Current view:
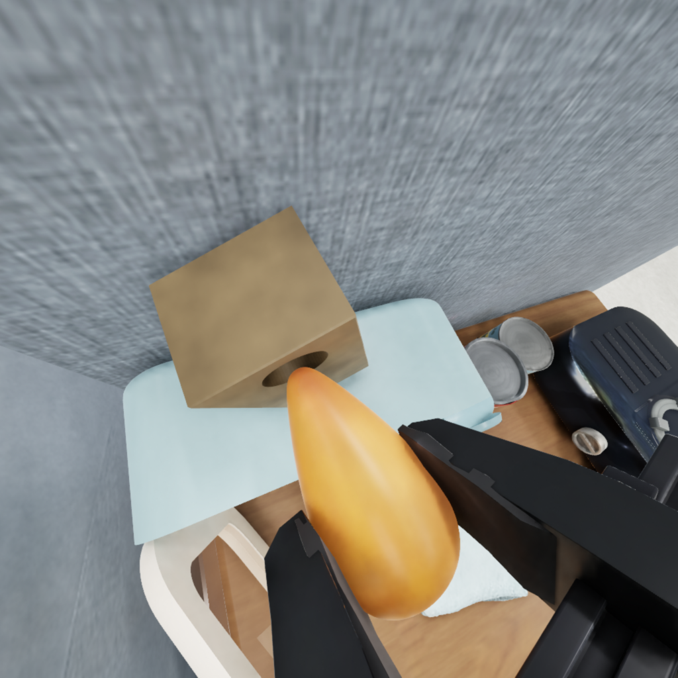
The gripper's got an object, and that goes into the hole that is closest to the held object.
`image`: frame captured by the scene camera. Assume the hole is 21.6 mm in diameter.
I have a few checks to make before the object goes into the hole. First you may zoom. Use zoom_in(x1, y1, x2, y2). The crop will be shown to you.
zoom_in(140, 298, 520, 678)
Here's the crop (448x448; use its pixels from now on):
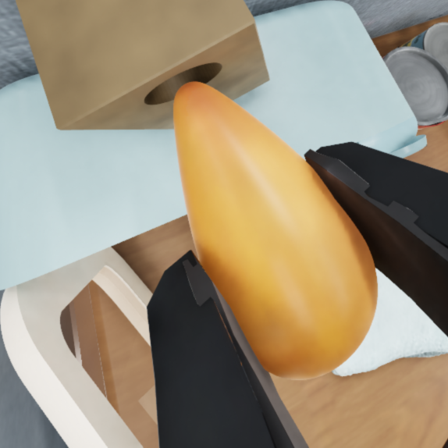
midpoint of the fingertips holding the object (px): [269, 232]
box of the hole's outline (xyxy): [144, 62, 222, 104]
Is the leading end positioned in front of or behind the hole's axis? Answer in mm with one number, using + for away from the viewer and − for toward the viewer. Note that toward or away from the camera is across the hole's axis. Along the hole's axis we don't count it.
-4.1
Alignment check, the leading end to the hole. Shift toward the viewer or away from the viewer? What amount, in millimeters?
away, 4.1 mm
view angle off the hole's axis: 75 degrees
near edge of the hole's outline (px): [179, 73]
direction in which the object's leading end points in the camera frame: [-0.53, -0.80, 0.28]
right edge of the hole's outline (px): [222, 66]
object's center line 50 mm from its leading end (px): [307, 292]
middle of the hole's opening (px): [184, 84]
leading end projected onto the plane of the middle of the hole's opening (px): [182, 80]
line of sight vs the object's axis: 75 degrees
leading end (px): [184, 84]
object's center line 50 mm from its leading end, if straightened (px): [288, 305]
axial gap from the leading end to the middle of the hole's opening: 1.1 mm
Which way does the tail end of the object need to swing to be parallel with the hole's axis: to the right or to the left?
left
